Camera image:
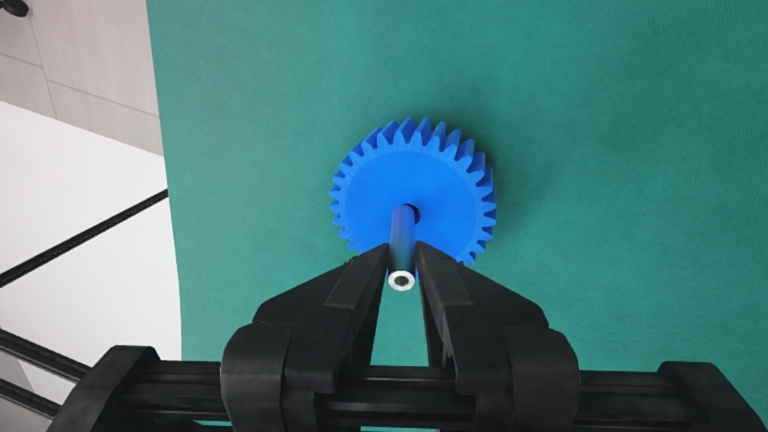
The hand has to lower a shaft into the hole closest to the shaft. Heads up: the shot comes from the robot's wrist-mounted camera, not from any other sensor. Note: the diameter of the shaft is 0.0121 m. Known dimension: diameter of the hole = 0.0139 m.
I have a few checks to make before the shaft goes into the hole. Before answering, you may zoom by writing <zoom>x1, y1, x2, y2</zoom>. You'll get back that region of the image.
<zoom>340, 140, 460, 260</zoom>
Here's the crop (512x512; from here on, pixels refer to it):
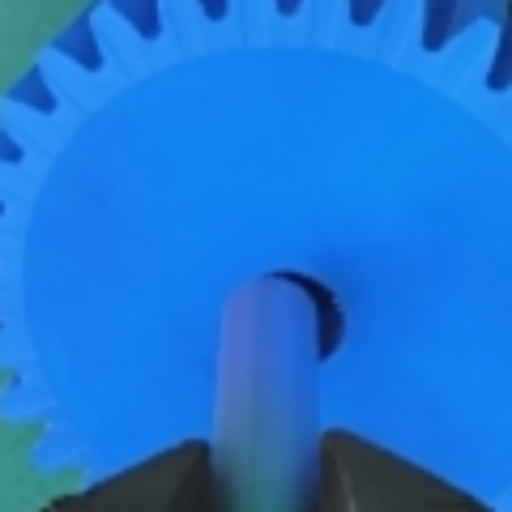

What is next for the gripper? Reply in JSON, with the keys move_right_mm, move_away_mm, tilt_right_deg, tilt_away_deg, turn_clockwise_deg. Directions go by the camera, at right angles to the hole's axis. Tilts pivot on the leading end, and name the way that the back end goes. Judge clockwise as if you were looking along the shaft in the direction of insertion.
{"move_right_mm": 2.7, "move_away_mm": 4.8, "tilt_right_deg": -11, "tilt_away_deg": 0, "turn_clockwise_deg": 0}

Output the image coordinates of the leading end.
(269, 315)

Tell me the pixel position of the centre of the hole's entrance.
(290, 320)

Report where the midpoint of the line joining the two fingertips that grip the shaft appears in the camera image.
(265, 479)

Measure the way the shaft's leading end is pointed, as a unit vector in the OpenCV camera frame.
[0.06, -0.53, 0.84]

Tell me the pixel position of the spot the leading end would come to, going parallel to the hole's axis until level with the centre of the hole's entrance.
(283, 283)

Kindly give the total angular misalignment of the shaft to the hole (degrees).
11 degrees
